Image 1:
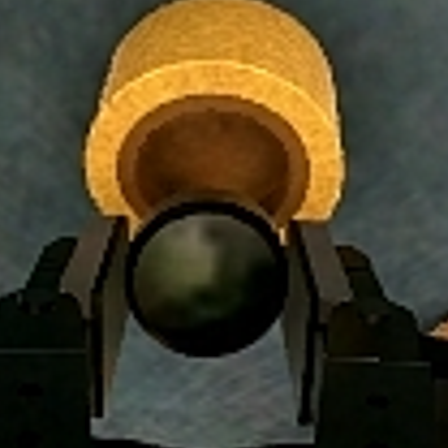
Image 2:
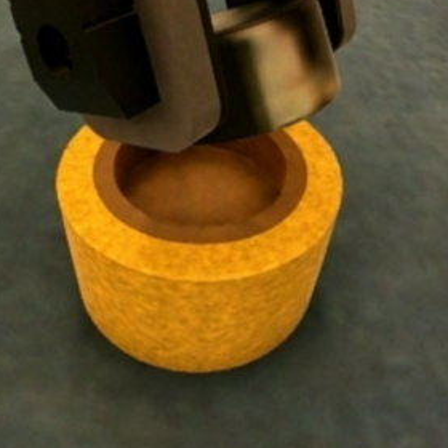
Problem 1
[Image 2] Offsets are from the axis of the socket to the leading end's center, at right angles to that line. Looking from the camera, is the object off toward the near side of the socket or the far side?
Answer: Near side
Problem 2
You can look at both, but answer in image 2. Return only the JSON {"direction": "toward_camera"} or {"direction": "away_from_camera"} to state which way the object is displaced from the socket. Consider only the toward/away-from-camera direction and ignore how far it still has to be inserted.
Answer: {"direction": "toward_camera"}
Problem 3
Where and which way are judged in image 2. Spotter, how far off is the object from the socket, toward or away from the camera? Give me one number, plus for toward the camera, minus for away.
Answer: +5.5 mm
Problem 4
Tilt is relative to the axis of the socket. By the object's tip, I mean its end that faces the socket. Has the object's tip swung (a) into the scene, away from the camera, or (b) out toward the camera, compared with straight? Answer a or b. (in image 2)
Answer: b
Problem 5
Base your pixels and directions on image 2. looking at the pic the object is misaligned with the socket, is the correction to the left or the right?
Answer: to the left
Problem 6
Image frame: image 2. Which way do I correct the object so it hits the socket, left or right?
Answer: left
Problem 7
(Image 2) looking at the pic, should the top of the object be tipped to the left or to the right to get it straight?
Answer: right
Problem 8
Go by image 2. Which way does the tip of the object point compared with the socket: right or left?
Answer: Right
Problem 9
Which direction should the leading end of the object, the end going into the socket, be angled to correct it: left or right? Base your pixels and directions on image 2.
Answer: left
